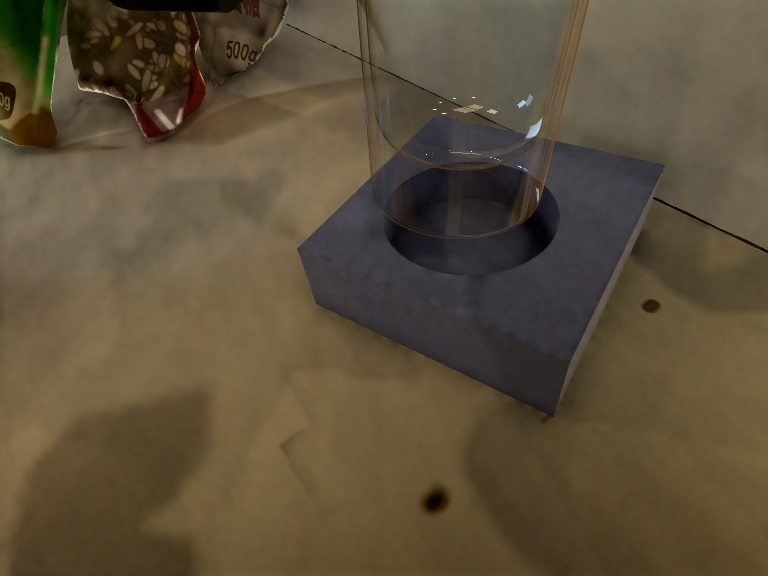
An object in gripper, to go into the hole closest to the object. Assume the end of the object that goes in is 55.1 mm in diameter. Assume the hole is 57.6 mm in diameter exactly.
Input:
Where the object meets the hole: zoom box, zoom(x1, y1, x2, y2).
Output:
zoom(250, 0, 680, 430)
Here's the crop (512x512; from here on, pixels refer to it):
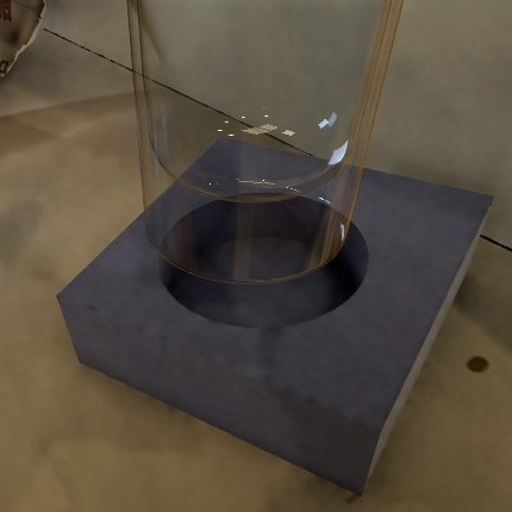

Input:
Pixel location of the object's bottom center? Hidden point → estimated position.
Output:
(243, 228)

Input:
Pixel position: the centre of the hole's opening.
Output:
(260, 252)

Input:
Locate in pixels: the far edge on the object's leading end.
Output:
(244, 181)

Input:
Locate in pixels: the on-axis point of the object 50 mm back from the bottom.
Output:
(258, 29)

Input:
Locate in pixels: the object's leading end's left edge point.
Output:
(147, 225)

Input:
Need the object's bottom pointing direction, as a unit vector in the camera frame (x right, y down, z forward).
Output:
[0.03, 0.73, 0.68]

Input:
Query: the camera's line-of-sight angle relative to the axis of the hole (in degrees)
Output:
50 degrees

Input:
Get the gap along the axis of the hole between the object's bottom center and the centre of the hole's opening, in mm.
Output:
5.5 mm

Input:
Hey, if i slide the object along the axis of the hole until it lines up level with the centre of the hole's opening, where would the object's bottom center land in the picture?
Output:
(243, 243)

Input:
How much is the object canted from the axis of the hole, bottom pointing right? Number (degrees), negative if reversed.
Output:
-4

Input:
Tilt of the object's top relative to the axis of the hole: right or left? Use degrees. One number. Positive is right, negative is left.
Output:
4

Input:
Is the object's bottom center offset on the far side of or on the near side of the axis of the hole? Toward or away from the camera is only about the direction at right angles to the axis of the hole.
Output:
Far side

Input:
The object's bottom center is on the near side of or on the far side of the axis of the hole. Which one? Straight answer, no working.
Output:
Far side

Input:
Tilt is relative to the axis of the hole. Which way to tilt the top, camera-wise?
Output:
Toward the camera.

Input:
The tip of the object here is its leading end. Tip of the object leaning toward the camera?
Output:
Yes

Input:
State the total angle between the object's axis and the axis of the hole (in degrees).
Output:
7 degrees
